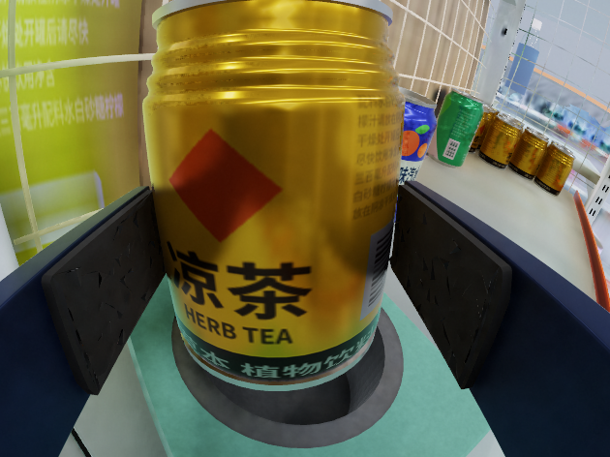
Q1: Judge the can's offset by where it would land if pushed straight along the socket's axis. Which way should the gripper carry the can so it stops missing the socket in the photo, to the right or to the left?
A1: It should carry it to the right.

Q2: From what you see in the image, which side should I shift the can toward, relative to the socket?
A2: The right

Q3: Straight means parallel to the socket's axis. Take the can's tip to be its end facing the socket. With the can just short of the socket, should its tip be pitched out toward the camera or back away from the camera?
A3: Back away from the camera

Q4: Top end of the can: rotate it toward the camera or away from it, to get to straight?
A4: Toward

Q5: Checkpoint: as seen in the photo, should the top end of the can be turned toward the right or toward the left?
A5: right

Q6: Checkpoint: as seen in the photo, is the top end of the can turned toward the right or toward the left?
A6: left

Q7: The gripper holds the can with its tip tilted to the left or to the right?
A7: The tip is tilted to the right.
